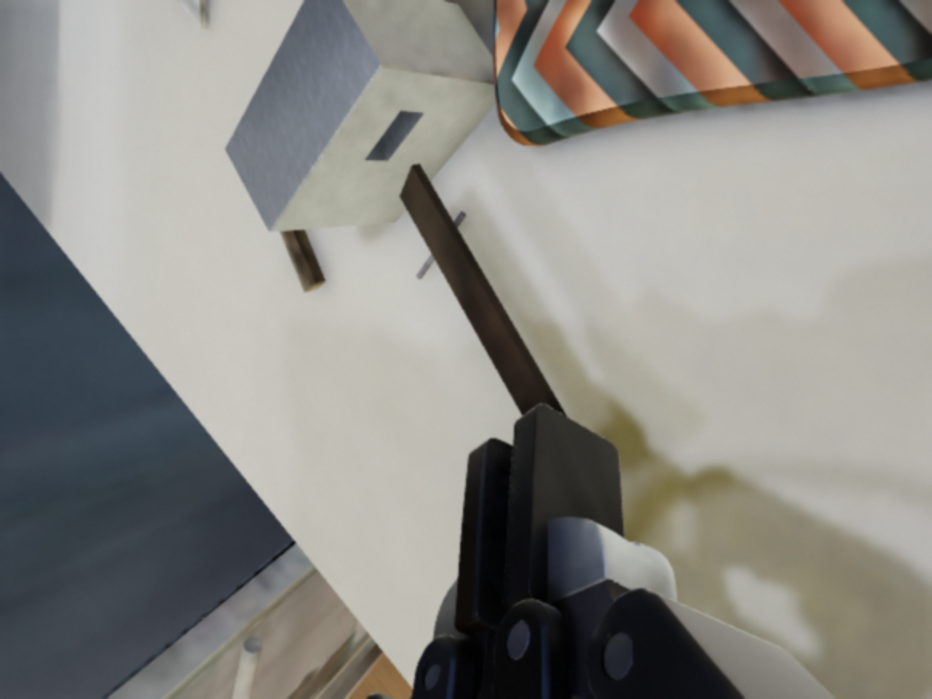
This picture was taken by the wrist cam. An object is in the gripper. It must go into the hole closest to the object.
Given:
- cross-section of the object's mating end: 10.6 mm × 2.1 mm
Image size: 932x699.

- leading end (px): (408, 179)
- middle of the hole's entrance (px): (393, 137)
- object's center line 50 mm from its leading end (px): (517, 367)
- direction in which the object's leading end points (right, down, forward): [-0.48, -0.85, 0.23]
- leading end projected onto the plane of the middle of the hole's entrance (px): (386, 142)
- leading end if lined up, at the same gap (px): (415, 173)

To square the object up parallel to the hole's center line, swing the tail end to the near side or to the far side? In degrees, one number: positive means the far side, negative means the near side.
1

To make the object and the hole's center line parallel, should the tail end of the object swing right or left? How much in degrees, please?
right, 1 degree

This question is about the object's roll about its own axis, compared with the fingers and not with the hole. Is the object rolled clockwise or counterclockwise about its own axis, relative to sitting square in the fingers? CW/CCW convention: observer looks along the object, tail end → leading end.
counterclockwise

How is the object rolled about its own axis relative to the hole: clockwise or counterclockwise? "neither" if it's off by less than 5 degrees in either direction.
counterclockwise

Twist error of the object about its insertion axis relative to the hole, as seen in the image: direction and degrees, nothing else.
counterclockwise 17°
